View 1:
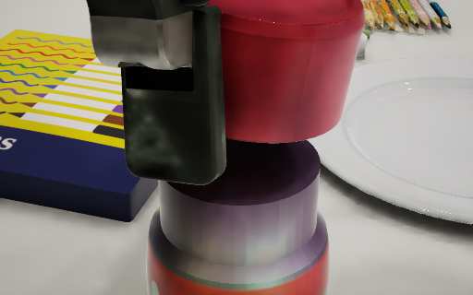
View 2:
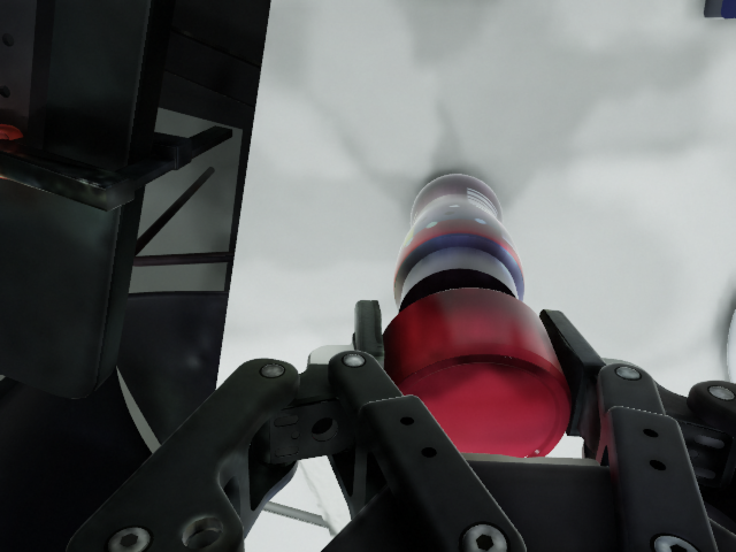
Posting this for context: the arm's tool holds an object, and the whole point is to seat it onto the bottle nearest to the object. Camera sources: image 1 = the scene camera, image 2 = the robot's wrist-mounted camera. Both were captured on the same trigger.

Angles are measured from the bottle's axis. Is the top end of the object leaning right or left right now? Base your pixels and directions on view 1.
Right
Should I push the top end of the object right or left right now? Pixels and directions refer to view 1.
Left
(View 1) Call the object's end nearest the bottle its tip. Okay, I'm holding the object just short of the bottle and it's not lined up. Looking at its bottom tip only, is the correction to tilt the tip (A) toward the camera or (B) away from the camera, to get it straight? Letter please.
B
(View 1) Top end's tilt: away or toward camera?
away
